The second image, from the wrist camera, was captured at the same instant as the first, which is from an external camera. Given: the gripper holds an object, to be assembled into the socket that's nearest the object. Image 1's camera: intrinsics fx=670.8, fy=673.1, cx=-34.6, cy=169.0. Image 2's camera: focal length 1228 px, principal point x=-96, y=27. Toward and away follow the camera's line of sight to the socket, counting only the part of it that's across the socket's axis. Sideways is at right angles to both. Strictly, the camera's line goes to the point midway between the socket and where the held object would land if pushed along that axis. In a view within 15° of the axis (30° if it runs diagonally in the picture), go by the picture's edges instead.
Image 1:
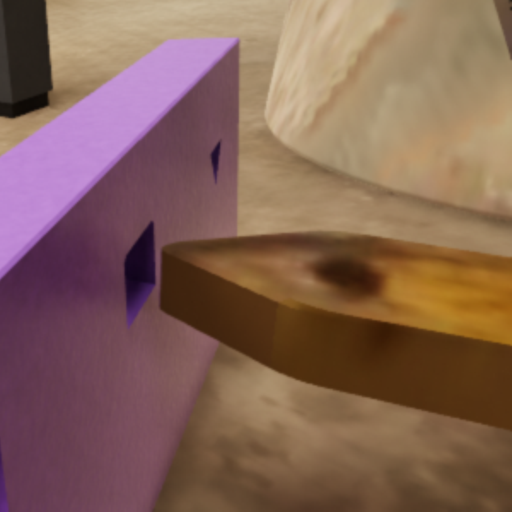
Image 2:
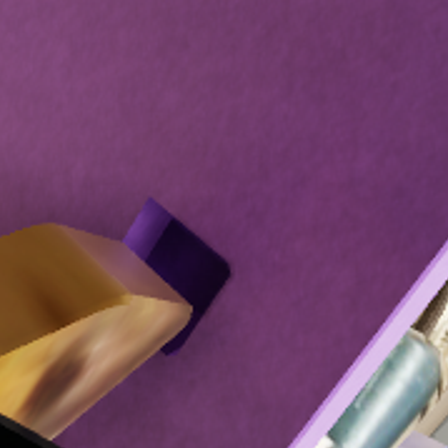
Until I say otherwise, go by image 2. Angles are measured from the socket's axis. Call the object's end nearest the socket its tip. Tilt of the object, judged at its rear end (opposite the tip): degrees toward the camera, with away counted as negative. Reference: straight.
-5.1°
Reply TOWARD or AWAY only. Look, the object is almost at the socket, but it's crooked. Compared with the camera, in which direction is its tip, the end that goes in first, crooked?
TOWARD
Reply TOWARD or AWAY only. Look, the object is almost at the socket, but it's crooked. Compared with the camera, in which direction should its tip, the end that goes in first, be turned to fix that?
AWAY
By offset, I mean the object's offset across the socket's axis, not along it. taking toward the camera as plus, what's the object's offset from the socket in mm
+2.6 mm
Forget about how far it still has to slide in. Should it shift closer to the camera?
No
